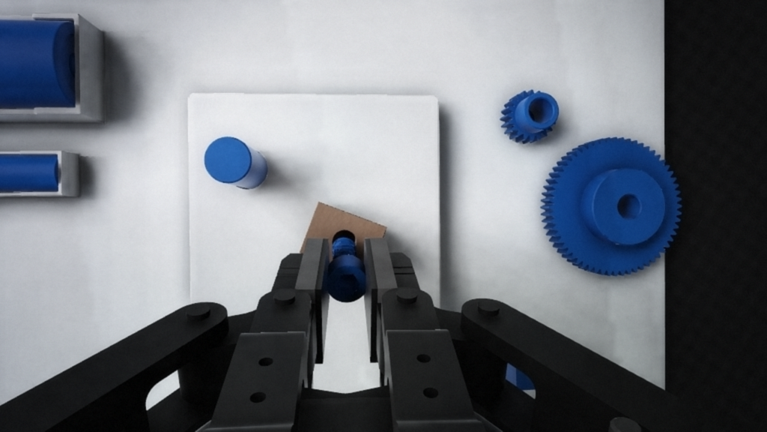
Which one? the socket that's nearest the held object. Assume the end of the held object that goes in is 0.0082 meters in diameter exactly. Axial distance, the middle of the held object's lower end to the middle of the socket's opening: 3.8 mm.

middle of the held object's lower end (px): (343, 247)
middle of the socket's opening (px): (344, 242)
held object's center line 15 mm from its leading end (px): (345, 265)
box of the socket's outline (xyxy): [332, 229, 356, 254]
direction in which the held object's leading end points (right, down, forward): [-0.11, -0.34, 0.93]
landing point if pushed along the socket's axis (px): (343, 246)

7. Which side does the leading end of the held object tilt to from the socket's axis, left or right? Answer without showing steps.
left

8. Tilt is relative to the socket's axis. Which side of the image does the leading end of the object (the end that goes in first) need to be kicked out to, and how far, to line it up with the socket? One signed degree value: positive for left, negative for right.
-2°

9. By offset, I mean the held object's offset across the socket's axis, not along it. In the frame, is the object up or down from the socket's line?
It's down from the line in the frame.

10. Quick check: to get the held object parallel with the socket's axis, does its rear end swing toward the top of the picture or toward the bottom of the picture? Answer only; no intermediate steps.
up

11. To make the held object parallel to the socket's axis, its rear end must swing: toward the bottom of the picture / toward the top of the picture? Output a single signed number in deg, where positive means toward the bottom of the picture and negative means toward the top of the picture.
-19
